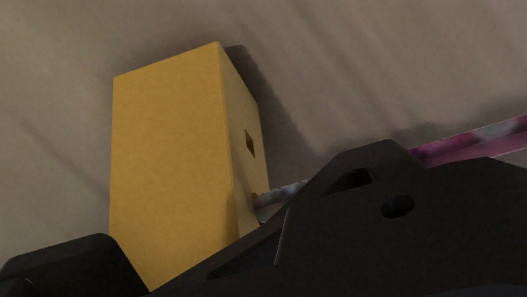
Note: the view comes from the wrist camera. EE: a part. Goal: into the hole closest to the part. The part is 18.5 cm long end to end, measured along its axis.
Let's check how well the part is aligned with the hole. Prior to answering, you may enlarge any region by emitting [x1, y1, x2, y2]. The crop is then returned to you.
[220, 150, 330, 260]
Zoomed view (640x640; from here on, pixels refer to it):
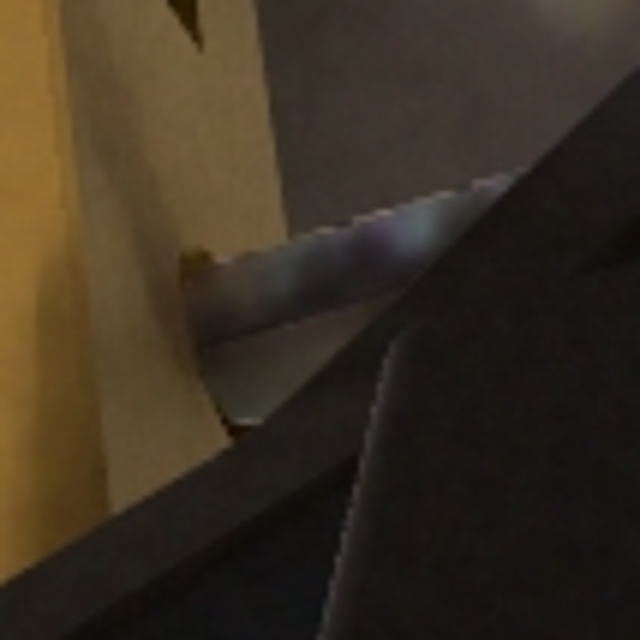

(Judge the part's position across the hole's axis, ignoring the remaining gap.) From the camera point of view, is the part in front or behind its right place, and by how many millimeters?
In front, 4.7 mm

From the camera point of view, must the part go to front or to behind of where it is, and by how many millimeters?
To behind, 4.7 mm

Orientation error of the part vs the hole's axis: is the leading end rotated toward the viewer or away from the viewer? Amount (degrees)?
6° away
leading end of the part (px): (215, 347)
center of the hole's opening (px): (220, 345)
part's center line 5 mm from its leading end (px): (322, 316)
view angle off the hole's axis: 76°
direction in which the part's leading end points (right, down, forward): [-0.90, 0.29, 0.32]

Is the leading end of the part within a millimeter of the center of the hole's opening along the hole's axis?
yes
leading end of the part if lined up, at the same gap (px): (241, 339)
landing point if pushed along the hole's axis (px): (194, 353)
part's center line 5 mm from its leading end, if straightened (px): (325, 316)
